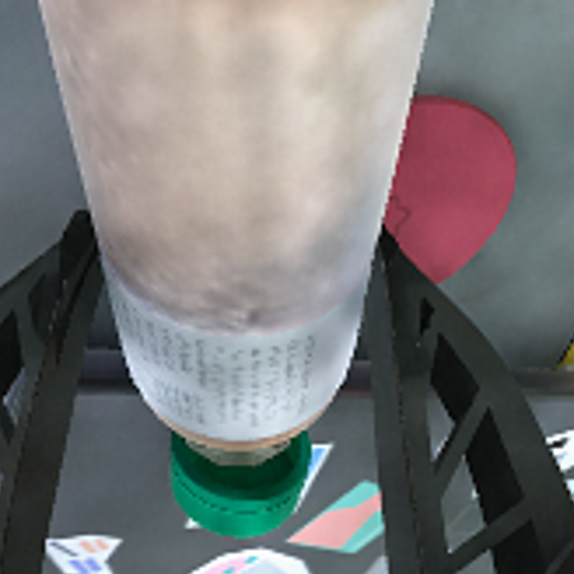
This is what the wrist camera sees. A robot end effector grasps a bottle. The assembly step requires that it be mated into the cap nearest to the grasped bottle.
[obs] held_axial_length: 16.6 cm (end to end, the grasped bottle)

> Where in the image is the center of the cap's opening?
[241, 439]
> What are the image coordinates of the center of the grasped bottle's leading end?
[238, 402]
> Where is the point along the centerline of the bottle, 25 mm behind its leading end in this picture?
[237, 358]
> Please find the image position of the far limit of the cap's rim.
[248, 395]
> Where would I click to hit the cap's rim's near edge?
[234, 489]
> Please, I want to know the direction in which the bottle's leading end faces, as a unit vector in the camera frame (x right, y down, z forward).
[0.01, 0.65, 0.76]
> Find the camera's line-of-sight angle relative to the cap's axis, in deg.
41.2
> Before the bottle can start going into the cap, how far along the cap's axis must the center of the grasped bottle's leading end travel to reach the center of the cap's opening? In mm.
19.6 mm
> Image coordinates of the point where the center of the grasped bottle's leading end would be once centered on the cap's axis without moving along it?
[249, 390]
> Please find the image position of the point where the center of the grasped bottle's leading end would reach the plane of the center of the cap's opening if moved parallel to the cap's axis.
[230, 451]
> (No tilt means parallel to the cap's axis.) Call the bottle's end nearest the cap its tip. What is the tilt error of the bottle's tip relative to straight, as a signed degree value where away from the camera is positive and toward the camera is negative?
+19.9°
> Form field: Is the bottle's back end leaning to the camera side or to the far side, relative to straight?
The back end leans 19.9° to the camera side.
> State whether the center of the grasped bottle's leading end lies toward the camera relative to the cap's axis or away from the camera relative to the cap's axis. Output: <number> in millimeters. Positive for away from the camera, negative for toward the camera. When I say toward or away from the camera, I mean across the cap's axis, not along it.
-4.9
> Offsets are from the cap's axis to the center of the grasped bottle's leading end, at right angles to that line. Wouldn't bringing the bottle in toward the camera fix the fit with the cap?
No
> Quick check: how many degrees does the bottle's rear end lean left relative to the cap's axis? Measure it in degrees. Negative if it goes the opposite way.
3.7
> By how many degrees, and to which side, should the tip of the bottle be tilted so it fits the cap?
3.7° to the left
